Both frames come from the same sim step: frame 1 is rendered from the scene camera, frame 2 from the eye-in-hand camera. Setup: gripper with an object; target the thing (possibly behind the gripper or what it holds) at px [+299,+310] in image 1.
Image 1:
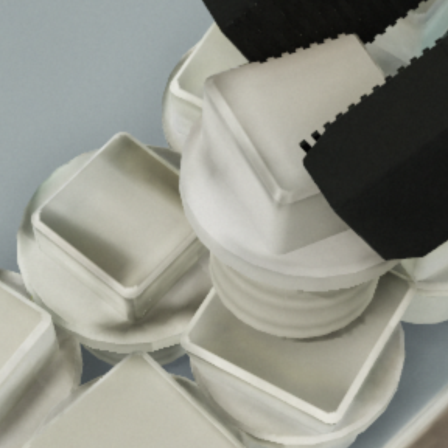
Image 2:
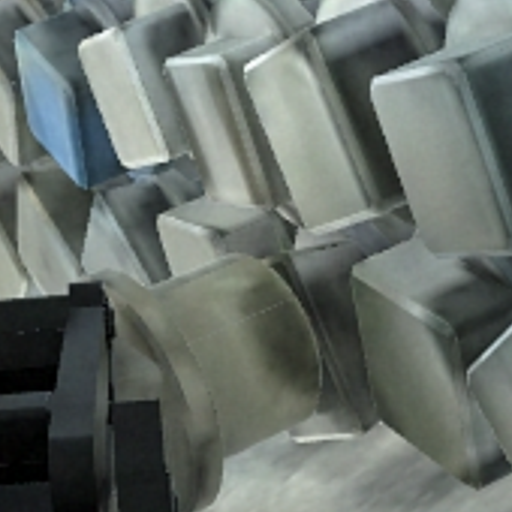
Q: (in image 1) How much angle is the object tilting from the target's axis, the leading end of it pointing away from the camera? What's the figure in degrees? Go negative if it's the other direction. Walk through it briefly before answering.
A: Leading end at (293, 271)
20 mm back along its center line: (309, 162)
If it were straight, that would be at (297, 180)
The difference has a component of 20.0 px away from the camera
At about 8.28 px/mm, that's 20.0 / 8.28 = 2.4 mm
Its back end leans asin(2.4 / 20) = 7° that way, so its leading end points toward the camera
Final answer: -7

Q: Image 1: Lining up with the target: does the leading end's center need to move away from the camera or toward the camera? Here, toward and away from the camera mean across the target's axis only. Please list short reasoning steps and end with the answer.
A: Image 1: leading end at (293, 271), target at (299, 310)
Image 2: leading end at (271, 335), target at (285, 354)
Let g be the gap along the axis, d the offset away from image 1's camera, and s the offset to the right in image 1
s ≈ -0.9 mm
In image 1 it looks 4.5 mm out along the axis: 0.45 g + 0.9 d + 0.01 s = 4.5
In image 2 it looks 0.6 mm out along the axis: 0.94 g - 0.33 d - 0.13 s = 0.6
Solving: g = 1.9 mm, d = 4.0 mm
Final answer: toward

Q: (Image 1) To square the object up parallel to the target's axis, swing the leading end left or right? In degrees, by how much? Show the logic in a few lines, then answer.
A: Leading end at (293, 271)
20 mm back along its center line: (309, 162)
If it were straight, that would be at (297, 180)
The difference has a component of 11.8 px right
At about 9.63 px/mm, that's 11.8 / 9.63 = 1.2 mm
Its back end leans asin(1.2 / 20) = 3° that way, so its leading end points left
Final answer: right, 3°

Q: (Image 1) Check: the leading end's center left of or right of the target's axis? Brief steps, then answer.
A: Leading end at (293, 271), target at (299, 310)
Gap along the axis ≈ 1.9 mm
Pushed straight on, it lands at (292, 279)
Its miss has a component of 8.0 px left
Scale that way ≈ 8.62 px/mm
Offset = 8.0 / 8.62 = 0.9 mm
Final answer: left
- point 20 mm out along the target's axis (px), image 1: (304, 225)
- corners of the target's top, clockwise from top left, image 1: (264, 202), (422, 280), (336, 425), (174, 342)
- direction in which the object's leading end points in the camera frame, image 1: [-0.07, 0.49, 0.87]
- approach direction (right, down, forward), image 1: [0.00, 0.38, 0.92]
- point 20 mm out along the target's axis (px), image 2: (122, 426)
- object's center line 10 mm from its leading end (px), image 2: (194, 370)
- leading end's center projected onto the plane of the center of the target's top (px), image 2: (286, 328)

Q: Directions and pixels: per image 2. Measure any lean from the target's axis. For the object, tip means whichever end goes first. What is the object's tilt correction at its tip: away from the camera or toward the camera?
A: The tip needs 8° toward the camera.

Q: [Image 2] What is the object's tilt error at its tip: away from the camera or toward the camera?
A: The tip is off by 8° away from the camera.

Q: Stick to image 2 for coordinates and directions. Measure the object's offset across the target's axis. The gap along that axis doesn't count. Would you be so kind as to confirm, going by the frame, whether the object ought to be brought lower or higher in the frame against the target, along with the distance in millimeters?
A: Lower, 2.4 mm

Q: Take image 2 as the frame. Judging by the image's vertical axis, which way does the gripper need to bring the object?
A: Down
